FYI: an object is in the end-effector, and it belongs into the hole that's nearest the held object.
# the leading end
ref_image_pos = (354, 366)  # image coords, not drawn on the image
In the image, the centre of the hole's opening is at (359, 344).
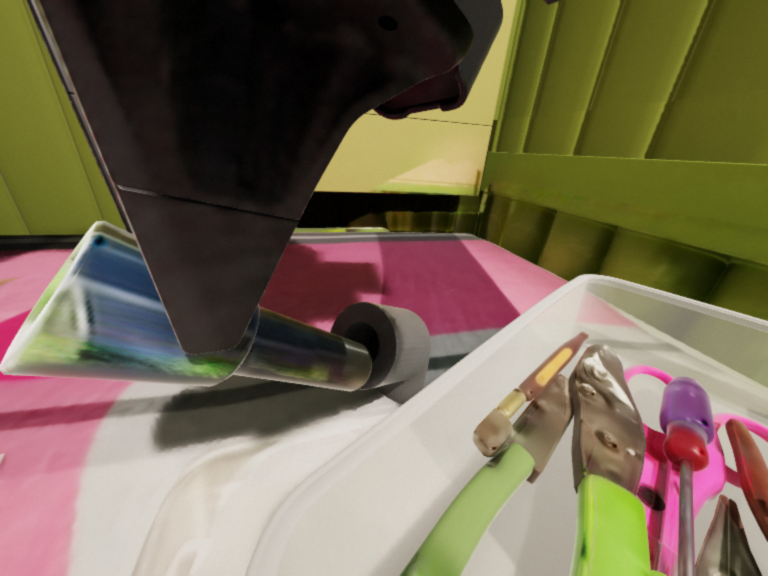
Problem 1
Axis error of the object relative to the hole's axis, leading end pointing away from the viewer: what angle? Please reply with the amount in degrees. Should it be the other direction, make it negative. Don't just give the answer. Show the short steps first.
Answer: If it were straight, the object would be seen about 39° from end-on
It's seen about 42° from end-on
Its back end leans 42 - 39 = 3° away from the viewer, so its leading end points toward the viewer
Final answer: -3
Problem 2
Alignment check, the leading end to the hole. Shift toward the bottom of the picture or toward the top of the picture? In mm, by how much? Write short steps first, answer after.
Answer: Leading end at (354, 366), hole at (359, 344)
Gap along the axis ≈ 8.2 mm
Pushed straight in, it lands at (365, 365)
Its miss has a component of 21.1 px toward the bottom of the picture
Scale that way ≈ 2.15 px/mm
Offset = 21.1 / 2.15 = 9.8 mm
Final answer: 9.8 mm up
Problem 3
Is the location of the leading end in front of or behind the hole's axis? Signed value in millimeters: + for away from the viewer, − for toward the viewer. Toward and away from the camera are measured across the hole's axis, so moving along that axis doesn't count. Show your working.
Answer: Leading end at (354, 366), hole at (359, 344)
Gap along the axis ≈ 8.2 mm
Pushed straight in, it lands at (365, 365)
Its miss has a component of 4.3 px toward the viewer
Scale that way ≈ 1.69 px/mm
Offset = 4.3 / 1.69 = 2.5 mm
Final answer: -2.5
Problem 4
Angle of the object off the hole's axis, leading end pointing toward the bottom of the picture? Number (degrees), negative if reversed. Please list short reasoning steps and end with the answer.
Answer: Leading end at (354, 366)
50 mm back along its center line: (253, 340)
If it were straight, that would be at (251, 381)
The difference has a component of 40.8 px toward the top of the picture
At about 3.31 px/mm, that's 40.8 / 3.31 = 12.3 mm
Its back end leans asin(12.3 / 50) = 14° that way, so its leading end points toward the bottom of the picture
Final answer: 14
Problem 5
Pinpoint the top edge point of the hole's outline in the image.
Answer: (358, 321)
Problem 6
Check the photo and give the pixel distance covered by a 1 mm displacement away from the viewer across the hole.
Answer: 1.7
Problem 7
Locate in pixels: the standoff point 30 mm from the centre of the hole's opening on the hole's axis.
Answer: (313, 346)
